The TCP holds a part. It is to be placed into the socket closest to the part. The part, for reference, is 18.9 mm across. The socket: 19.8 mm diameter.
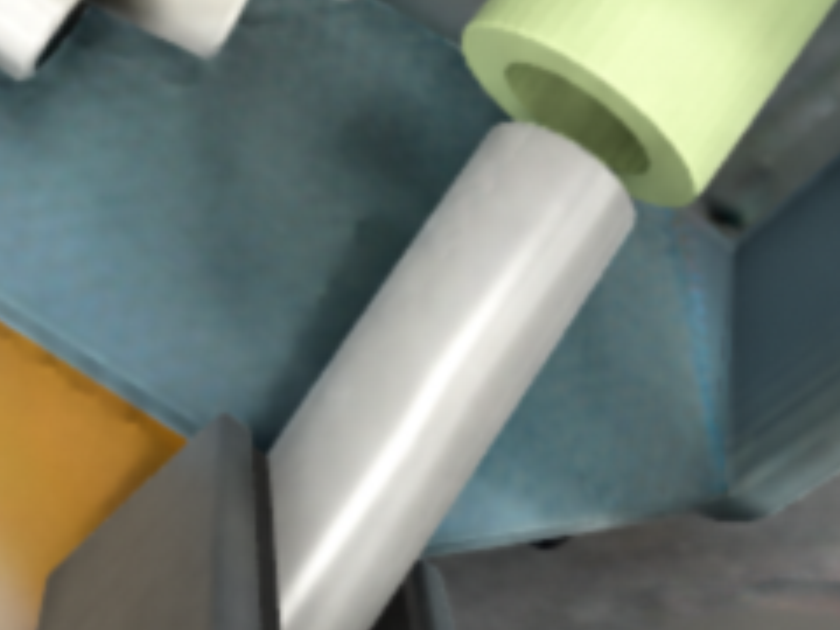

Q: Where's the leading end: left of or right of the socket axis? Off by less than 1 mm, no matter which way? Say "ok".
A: Right

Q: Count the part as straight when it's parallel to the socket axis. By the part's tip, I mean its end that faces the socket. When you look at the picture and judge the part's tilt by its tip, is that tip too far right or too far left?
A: The tip is too far left.

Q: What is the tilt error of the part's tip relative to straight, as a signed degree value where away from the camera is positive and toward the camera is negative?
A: +6°

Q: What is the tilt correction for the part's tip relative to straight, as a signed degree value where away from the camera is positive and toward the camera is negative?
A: -6°
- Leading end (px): (565, 171)
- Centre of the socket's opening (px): (576, 119)
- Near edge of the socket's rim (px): (593, 96)
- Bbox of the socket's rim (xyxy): [504, 62, 649, 174]
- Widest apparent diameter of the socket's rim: 176 px
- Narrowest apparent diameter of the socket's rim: 54 px
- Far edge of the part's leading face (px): (547, 196)
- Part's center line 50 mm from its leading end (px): (314, 548)
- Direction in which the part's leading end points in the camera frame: [0.54, -0.83, 0.13]
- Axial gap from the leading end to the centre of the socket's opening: 6 mm
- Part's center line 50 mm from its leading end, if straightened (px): (299, 538)
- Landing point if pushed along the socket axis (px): (597, 128)
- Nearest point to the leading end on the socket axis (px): (545, 162)
